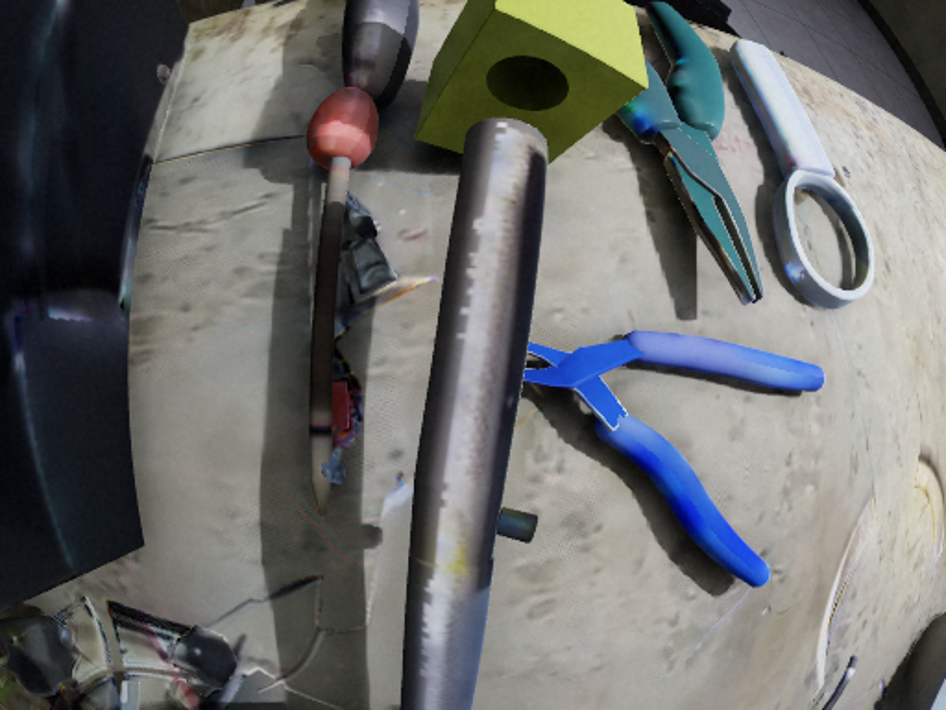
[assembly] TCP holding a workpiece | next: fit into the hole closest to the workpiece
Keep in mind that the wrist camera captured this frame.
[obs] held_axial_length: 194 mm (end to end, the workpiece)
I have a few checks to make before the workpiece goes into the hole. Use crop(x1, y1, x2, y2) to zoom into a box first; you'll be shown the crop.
crop(250, 0, 830, 580)
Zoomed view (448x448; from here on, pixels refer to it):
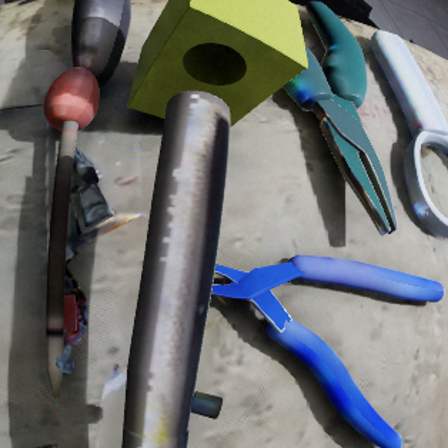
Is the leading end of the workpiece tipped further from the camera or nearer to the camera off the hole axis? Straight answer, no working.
nearer
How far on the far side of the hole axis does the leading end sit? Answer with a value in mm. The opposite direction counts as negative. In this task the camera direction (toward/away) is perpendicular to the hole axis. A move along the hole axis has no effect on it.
-0.2
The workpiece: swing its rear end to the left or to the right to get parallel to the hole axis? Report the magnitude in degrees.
1° right
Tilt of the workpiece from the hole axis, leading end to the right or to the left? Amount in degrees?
1° right
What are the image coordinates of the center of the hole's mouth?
[214, 65]
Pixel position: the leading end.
[198, 108]
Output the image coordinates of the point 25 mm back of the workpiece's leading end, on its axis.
[189, 187]
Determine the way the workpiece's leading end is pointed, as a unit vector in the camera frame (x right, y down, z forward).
[0.12, -0.99, 0.07]
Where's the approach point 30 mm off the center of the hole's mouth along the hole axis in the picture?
[208, 141]
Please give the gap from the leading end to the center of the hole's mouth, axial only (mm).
18.9
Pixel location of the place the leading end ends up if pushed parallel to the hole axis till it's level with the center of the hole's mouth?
[203, 64]
